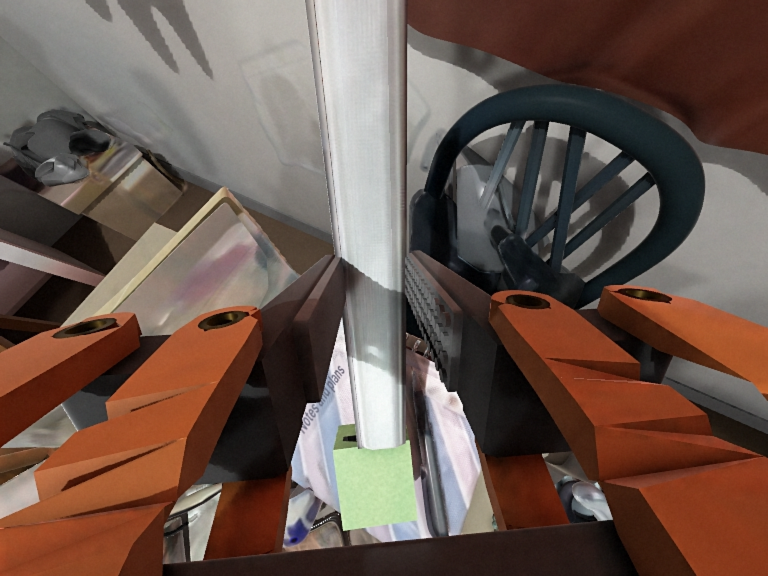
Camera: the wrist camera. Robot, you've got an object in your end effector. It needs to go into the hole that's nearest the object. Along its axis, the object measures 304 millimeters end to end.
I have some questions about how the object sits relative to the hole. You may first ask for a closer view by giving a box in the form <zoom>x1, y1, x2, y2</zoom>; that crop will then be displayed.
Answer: <zoom>270, 210, 560, 500</zoom>
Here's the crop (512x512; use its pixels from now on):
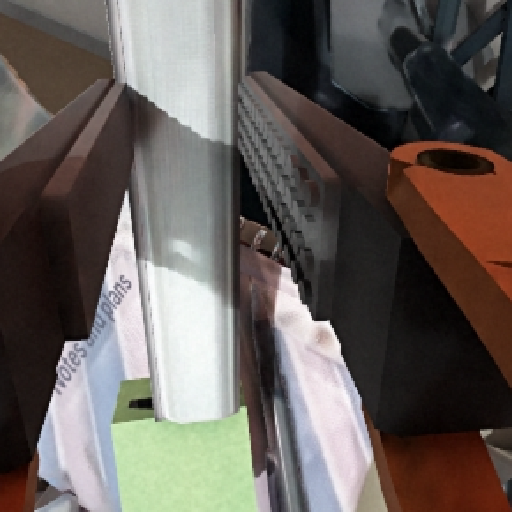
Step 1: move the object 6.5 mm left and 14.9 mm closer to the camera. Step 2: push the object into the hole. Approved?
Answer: Not yet. That move goes the wrong way. Swing the object's back end 18.7° farther from the camera, pivoting on its leading end. Shift the object 6.5 mm left and 14.9 mm farther from the camera. Then push it straight in.
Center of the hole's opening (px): [178, 400]
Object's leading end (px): [197, 417]
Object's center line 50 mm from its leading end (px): [191, 314]
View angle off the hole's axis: 53.7°
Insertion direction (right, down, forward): [0.10, 0.99, 0.09]
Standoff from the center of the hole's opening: 3.0 mm
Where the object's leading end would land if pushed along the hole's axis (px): [198, 425]
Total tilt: 18.8°
